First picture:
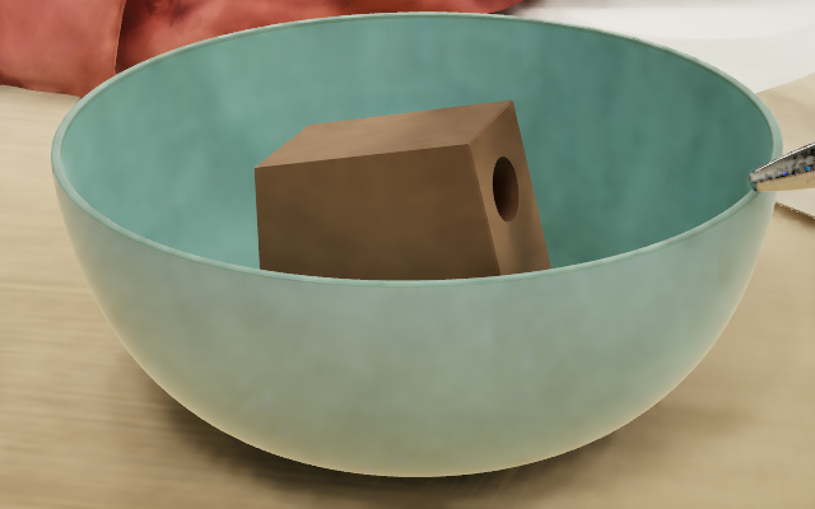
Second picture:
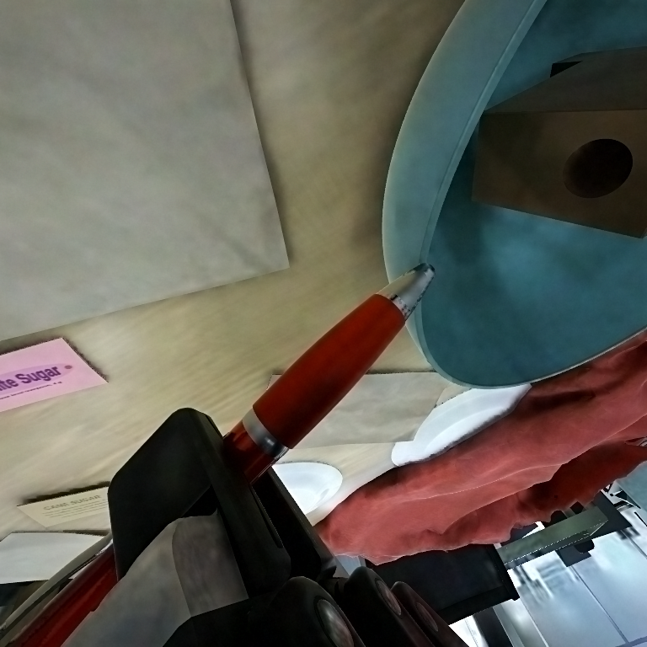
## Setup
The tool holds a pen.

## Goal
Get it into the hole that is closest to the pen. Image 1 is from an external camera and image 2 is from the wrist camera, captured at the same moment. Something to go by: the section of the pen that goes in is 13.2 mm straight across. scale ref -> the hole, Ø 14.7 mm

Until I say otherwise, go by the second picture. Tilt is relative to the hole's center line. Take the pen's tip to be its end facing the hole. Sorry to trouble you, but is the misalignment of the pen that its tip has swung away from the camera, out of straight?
No
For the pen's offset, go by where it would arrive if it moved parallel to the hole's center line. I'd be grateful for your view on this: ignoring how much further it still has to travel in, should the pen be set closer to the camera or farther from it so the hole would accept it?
closer
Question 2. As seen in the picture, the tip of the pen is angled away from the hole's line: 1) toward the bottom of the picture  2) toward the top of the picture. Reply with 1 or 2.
2
